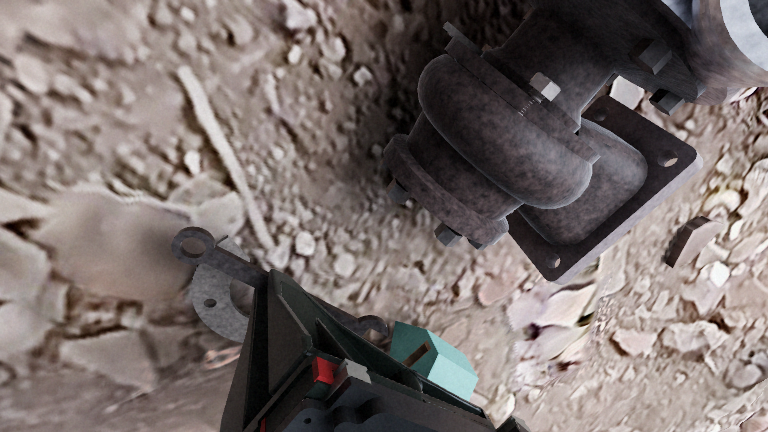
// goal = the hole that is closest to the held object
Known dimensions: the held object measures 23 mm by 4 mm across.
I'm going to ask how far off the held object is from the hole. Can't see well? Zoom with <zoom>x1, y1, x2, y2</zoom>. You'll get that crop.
<zoom>290, 260, 460, 430</zoom>
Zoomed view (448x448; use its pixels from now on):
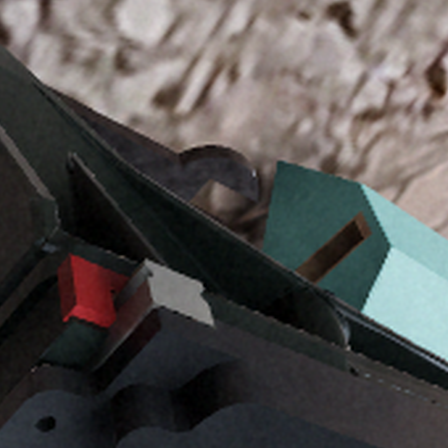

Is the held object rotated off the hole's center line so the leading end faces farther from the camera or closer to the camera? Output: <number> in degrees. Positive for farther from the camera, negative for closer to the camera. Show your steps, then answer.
If it were straight, the held object would be seen about 50° from end-on
It's seen about 56° from end-on
Its tail end leans 56 - 50 = 6° farther from the camera, so its leading end points closer to the camera
Final answer: -6

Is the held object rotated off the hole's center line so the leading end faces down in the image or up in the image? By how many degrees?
up, 3°

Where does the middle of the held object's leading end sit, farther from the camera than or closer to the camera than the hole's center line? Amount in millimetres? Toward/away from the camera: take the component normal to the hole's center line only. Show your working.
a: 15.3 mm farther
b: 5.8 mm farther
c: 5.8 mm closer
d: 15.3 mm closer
Leading end at [240, 211], hole at [321, 262]
Gap along the axis ≈ 34.4 mm
Pushed straight in, it lands at [338, 268]
Its miss has a component of 17.7 px closer to the camera
Scale that way ≈ 3.06 px/mm
Offset = 17.7 / 3.06 = 5.8 mm
Final answer: c
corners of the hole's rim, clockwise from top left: [280, 286], [354, 219], [363, 238], [288, 306]
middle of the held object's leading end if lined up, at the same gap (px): [224, 206]
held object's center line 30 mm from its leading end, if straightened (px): [143, 154]
